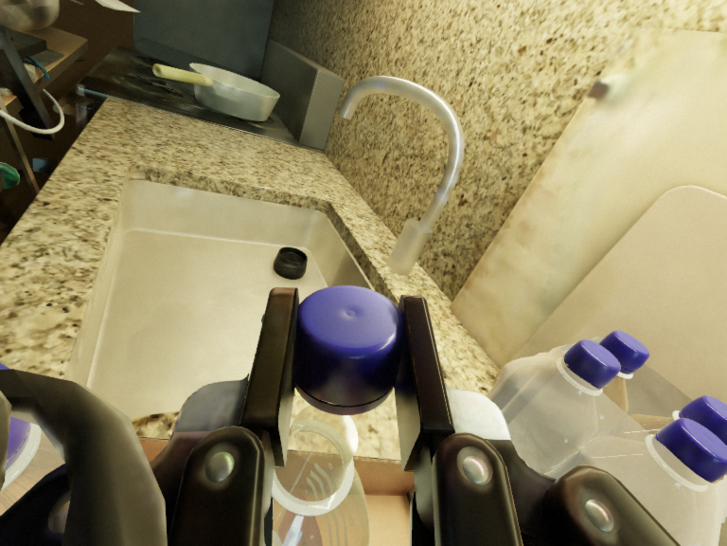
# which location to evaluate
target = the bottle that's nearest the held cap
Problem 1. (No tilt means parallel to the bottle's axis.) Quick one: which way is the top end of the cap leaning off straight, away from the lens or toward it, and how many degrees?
Toward the lens, 5°

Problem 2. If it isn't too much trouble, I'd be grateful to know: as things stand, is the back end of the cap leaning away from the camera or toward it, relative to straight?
Toward

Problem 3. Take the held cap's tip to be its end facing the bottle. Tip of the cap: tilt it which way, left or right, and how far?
13° to the left

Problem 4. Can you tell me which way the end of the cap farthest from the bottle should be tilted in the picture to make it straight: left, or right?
Right

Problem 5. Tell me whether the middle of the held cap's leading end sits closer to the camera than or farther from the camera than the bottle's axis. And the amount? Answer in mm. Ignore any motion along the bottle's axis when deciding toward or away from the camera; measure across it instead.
Closer, 1.5 mm

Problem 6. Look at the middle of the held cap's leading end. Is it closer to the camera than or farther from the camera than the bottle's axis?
Closer
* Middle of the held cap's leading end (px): (344, 372)
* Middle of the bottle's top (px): (325, 432)
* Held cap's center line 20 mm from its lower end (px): (350, 318)
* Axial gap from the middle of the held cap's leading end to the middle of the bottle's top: 29.4 mm
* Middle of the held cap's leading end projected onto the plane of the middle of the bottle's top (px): (315, 431)
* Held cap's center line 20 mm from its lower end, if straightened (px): (369, 321)
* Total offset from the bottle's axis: 3.7 mm
